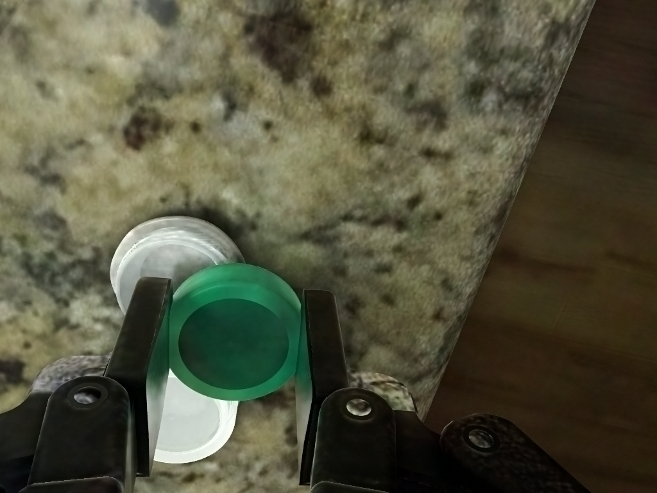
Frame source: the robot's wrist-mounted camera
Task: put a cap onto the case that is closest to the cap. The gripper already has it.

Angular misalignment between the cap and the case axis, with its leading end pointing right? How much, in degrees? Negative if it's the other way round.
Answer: -3
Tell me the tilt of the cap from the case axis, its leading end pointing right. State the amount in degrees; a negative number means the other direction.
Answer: -3
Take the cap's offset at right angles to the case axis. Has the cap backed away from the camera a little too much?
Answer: Yes
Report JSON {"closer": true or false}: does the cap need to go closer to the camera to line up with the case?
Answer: {"closer": true}
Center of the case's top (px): (175, 293)
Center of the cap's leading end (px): (236, 322)
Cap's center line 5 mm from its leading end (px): (234, 335)
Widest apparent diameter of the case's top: 122 px
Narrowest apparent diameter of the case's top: 102 px
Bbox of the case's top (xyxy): [114, 239, 235, 343]
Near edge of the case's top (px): (188, 241)
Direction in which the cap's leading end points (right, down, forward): [-0.07, -0.44, 0.89]
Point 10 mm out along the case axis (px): (167, 317)
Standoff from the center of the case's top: 1.7 mm
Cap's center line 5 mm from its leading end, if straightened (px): (233, 335)
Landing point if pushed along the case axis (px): (236, 318)
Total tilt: 3°
